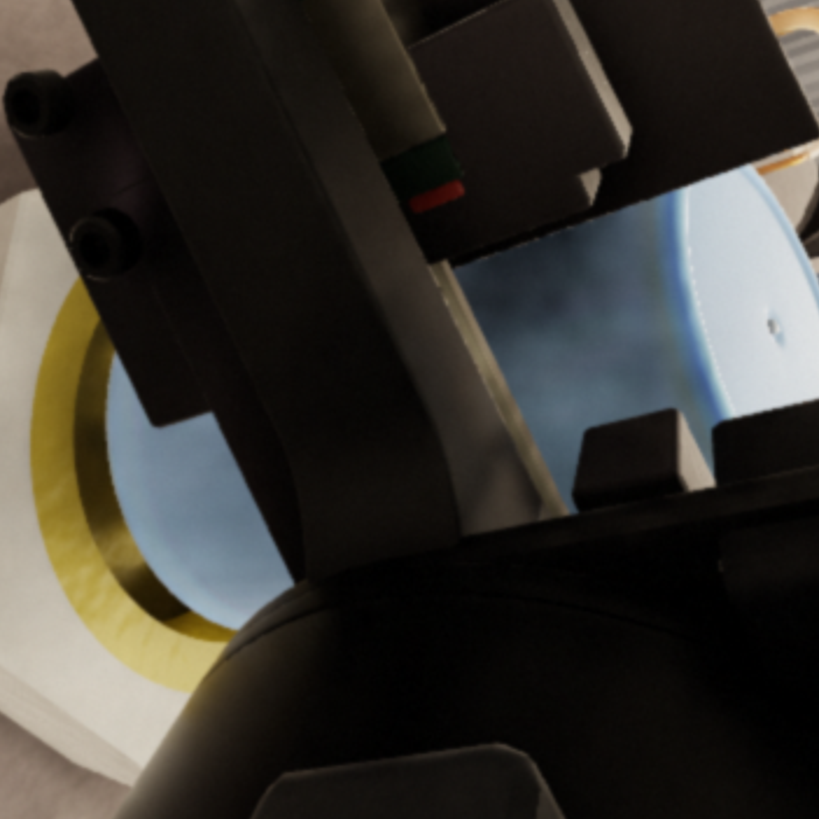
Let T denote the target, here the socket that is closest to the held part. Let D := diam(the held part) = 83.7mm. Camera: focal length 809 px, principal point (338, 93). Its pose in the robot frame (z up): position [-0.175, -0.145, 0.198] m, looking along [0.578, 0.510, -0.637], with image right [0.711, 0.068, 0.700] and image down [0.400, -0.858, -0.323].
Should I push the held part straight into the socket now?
Yes. It's lined up and straight, so push it straight in.
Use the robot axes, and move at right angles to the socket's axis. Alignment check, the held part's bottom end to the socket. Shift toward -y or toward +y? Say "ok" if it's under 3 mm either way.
ok
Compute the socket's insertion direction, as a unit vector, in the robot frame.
[0.00, 0.00, -1.00]
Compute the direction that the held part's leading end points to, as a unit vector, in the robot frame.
[0.01, -0.02, -1.00]
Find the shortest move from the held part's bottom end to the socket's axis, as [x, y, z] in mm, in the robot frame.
[0.2, -0.9, 0.0]
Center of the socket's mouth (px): (250, 413)
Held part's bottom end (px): (275, 405)
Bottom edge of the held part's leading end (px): (294, 625)
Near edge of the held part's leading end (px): (104, 425)
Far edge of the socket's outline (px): (378, 397)
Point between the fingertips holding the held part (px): (644, 310)
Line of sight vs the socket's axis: 39°
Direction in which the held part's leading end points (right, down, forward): [-0.70, 0.34, 0.63]
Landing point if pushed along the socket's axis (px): (250, 408)
